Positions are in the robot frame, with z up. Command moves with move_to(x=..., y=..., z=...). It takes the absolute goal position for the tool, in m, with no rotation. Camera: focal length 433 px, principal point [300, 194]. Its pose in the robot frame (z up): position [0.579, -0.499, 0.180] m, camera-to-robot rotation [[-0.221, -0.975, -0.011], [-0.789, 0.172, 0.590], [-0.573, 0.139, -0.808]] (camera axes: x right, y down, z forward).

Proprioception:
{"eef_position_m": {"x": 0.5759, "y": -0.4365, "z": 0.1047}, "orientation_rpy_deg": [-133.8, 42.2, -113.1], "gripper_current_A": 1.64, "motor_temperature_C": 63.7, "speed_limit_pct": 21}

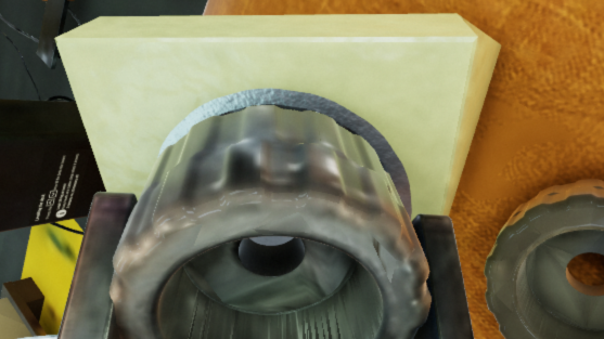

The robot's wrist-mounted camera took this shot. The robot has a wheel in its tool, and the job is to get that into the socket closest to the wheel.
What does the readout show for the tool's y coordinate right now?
-0.4365 m
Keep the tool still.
move_to(x=0.5759, y=-0.4365, z=0.1047)
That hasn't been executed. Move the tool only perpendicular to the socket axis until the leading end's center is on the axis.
move_to(x=0.5692, y=-0.4323, z=0.1020)
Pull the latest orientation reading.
[-133.8, 42.2, -113.1]
